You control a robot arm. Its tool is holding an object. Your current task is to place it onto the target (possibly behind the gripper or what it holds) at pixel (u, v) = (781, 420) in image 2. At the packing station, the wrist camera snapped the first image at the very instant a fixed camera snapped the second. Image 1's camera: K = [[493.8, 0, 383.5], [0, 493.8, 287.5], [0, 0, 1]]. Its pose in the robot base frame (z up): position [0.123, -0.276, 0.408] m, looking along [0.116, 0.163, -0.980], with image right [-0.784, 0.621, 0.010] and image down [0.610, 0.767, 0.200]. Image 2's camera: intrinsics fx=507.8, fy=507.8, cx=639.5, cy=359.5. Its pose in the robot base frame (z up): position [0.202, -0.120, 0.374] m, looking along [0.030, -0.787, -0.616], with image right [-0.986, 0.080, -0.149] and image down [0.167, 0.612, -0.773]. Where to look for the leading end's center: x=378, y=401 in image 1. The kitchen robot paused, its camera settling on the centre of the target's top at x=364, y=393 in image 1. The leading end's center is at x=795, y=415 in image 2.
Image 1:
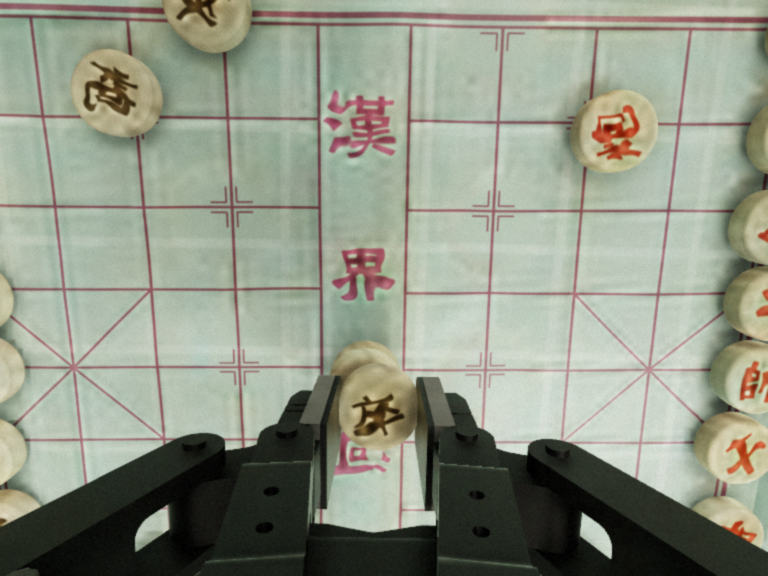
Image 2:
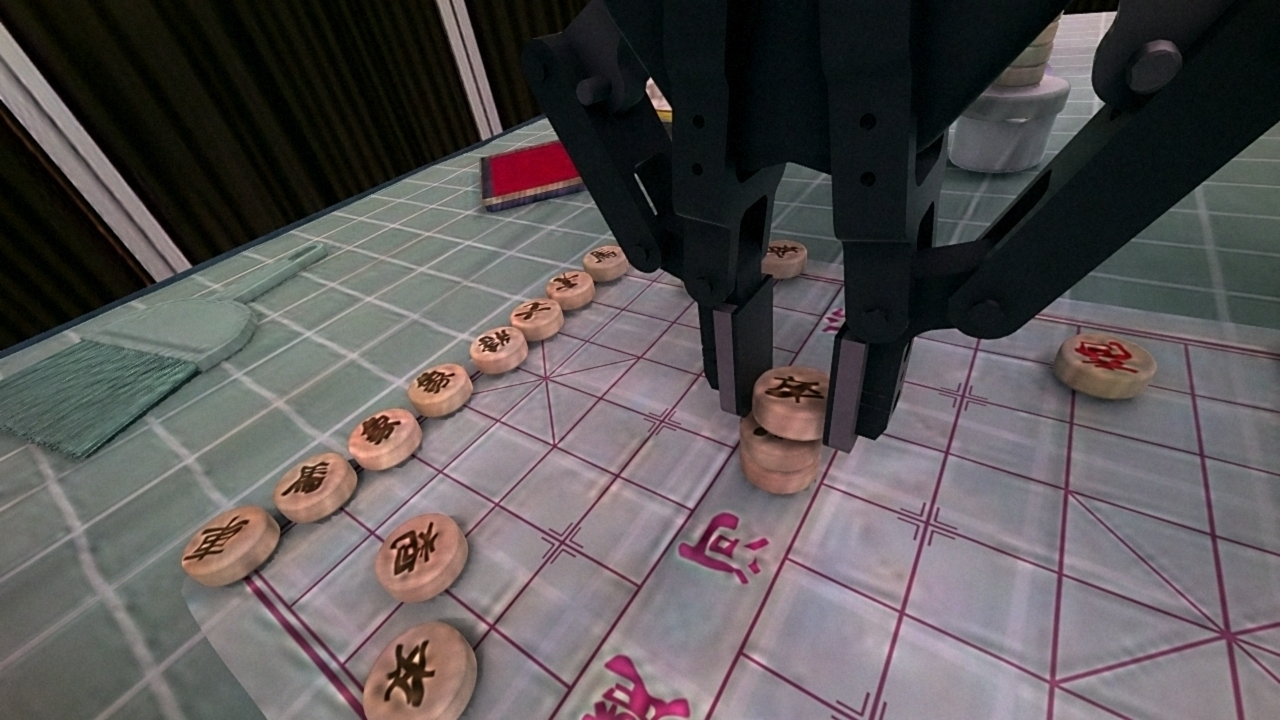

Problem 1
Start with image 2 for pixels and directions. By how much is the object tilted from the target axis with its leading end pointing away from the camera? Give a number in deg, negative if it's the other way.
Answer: -8.6
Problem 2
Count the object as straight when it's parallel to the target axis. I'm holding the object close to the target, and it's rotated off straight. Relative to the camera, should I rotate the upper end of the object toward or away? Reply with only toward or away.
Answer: toward
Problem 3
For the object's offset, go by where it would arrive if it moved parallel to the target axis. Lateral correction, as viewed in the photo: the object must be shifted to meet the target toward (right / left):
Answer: Left
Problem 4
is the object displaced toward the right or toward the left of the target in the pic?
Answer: toward the right
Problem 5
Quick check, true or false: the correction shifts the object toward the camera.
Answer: False
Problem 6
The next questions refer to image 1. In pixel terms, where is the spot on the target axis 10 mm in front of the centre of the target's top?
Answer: x=363, y=406
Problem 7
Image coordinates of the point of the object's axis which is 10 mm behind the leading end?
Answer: x=378, y=410
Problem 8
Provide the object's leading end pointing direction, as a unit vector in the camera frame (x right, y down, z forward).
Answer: [0.00, -0.04, 1.00]
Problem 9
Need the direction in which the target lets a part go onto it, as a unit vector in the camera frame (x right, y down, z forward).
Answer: [-0.01, -0.20, 0.98]
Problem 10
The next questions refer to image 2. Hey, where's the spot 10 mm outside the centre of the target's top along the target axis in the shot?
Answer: x=781, y=396
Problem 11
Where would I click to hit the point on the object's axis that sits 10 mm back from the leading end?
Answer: x=798, y=386
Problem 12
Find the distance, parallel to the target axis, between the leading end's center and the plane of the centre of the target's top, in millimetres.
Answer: 4.8 mm
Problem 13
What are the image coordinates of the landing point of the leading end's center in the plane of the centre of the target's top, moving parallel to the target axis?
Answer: x=794, y=426
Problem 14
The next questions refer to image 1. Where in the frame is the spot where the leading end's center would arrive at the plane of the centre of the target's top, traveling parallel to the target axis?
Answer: x=378, y=394
